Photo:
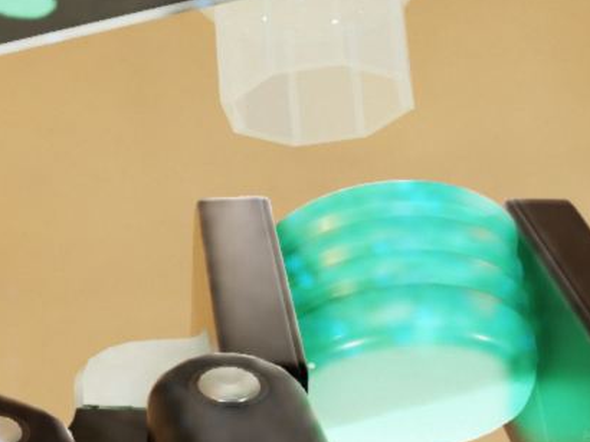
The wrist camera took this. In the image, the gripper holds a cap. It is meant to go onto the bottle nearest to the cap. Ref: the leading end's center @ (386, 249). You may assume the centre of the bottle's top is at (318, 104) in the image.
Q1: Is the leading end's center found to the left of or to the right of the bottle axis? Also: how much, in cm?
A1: Right, 0.5 cm
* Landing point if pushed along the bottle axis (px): (370, 91)
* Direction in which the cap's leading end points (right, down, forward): [-0.03, -0.85, 0.53]
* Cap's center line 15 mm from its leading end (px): (402, 384)
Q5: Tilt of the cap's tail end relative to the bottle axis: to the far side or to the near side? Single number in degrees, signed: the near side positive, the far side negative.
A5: 11
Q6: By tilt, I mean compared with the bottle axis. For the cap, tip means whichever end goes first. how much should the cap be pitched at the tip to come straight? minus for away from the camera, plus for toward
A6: +11°
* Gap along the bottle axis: 1.7 cm
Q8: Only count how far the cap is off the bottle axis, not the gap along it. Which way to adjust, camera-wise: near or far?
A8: Far.
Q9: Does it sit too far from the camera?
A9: No.
